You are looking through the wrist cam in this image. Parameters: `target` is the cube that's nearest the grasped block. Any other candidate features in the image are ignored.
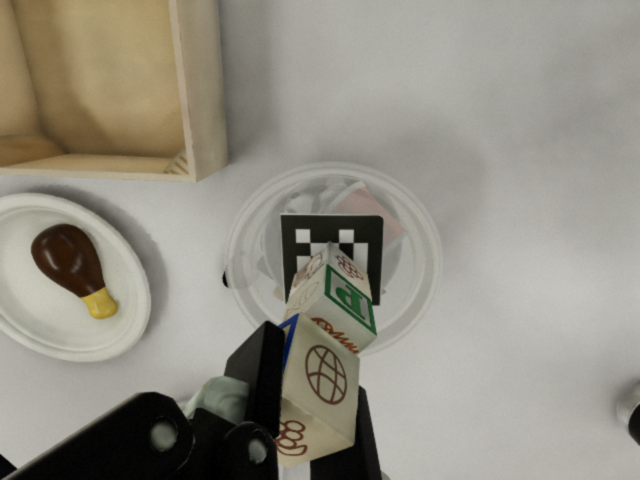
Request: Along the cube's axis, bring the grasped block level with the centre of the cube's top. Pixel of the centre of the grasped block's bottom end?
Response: (306, 323)
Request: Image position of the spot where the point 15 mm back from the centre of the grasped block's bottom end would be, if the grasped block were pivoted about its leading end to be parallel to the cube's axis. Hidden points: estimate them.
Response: (297, 383)
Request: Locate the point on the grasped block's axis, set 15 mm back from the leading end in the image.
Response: (293, 390)
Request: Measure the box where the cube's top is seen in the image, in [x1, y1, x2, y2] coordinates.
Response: [275, 293, 379, 380]
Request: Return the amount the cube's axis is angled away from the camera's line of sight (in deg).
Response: 37
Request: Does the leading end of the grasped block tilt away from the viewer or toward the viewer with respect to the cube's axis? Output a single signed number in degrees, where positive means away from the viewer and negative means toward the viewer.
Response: -14
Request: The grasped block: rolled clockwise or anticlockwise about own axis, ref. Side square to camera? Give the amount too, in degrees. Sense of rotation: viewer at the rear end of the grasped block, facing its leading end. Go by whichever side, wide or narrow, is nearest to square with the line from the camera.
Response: 35° clockwise
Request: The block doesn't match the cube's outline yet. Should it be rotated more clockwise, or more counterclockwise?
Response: It should be rotated more counterclockwise.
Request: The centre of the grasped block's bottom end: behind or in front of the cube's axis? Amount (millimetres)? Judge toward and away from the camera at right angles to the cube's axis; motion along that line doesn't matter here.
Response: 6 mm in front
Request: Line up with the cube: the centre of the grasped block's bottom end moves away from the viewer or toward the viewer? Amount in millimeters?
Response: 6 mm away
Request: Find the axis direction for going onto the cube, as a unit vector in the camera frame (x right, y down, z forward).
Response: [0.05, -0.36, 0.93]
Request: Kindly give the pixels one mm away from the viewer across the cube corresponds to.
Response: 2.0
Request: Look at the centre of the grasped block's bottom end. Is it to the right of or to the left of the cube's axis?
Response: Left
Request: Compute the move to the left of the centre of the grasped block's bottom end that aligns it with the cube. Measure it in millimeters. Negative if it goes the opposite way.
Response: -9
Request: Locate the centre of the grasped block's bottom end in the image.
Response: (302, 351)
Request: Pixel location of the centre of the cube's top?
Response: (326, 339)
